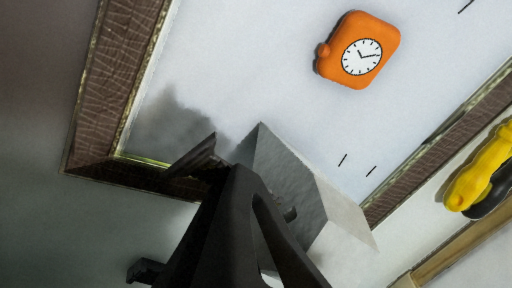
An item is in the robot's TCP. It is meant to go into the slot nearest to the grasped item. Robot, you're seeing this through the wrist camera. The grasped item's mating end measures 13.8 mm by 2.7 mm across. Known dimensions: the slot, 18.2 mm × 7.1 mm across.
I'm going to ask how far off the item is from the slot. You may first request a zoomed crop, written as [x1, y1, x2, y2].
[190, 118, 360, 288]
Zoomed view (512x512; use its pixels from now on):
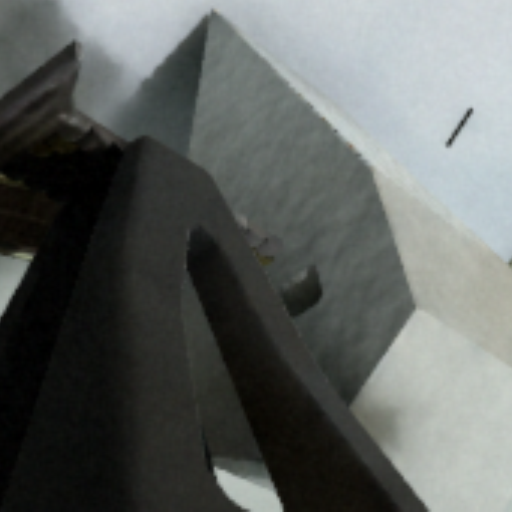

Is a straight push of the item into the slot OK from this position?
Not yet. Turn the item 4° counterclockwise, as seen from its back end. Shift the item 4.3 mm down in the image. Then push it straight in.

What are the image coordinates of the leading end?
(259,267)

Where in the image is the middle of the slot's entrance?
(276,308)

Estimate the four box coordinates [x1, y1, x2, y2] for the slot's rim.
[231, 263, 324, 353]

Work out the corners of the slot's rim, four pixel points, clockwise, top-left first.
(231,317), (315,263), (324,299), (237,353)

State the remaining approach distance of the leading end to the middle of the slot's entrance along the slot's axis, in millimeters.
7.5 mm

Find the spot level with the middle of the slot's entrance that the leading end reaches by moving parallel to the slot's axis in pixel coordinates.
(288,284)

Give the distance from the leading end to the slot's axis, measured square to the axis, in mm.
4.3 mm
